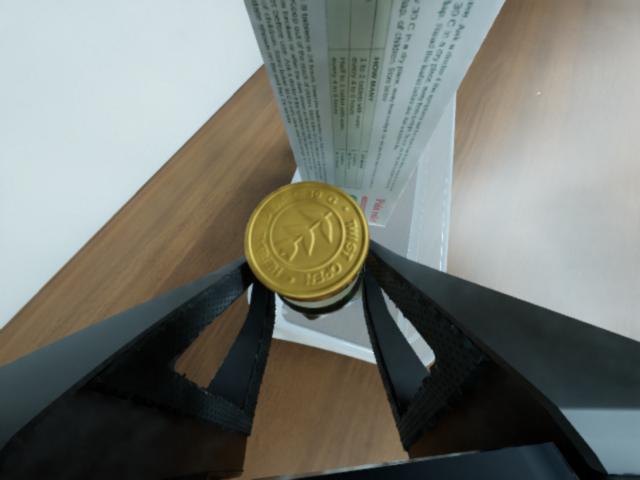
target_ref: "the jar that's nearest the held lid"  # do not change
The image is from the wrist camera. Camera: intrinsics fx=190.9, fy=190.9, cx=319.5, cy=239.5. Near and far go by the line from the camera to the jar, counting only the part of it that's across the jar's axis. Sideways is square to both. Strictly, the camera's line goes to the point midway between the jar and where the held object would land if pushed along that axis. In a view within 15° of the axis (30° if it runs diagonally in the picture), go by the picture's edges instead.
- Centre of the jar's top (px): [313, 257]
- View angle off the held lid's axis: 20°
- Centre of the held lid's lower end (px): [309, 243]
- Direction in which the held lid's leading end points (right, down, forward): [0.06, 0.34, 0.94]
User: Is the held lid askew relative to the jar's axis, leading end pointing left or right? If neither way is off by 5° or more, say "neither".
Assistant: neither
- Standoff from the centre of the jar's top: 5 mm
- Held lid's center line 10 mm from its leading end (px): [305, 233]
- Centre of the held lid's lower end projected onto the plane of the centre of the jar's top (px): [311, 248]
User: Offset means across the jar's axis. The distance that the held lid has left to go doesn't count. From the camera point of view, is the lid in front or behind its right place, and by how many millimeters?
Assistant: Behind, 4 mm
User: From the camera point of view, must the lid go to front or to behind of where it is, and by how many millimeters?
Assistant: To front, 4 mm
